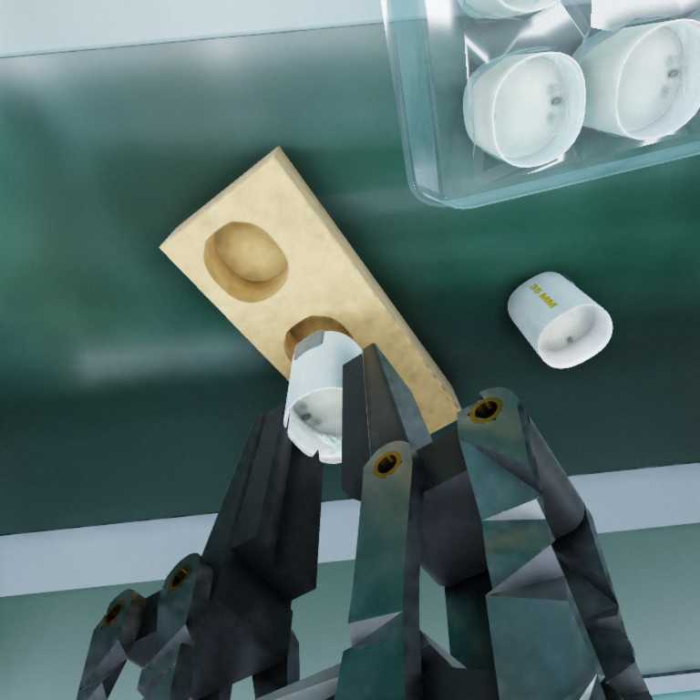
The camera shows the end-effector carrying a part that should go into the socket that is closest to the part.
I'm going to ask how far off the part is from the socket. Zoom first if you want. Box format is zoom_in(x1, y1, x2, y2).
zoom_in(210, 240, 440, 470)
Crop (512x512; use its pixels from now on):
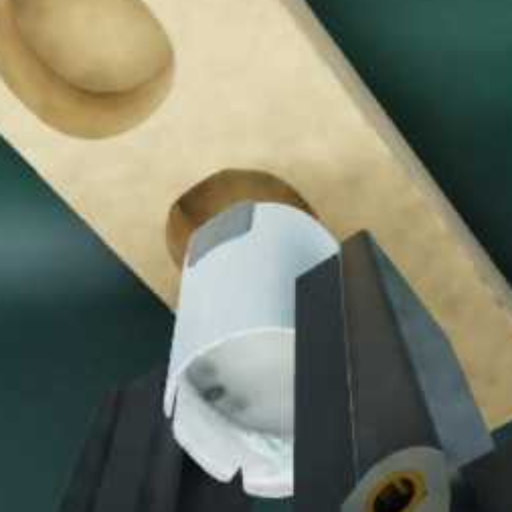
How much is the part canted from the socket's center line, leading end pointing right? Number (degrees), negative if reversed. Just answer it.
1
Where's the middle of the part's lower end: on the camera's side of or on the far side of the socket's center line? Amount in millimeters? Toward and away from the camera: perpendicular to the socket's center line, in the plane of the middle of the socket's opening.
7 mm to the camera's side
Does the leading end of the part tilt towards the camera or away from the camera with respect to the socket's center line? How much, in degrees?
1° away
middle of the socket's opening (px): (246, 242)
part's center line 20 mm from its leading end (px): (270, 347)
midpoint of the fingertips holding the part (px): (274, 376)
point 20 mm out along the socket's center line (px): (247, 303)
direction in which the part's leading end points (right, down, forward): [-0.05, -0.52, 0.86]
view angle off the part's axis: 33°
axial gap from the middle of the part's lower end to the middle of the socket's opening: 22 mm
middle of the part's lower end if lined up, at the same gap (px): (247, 309)
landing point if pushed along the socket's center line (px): (266, 210)
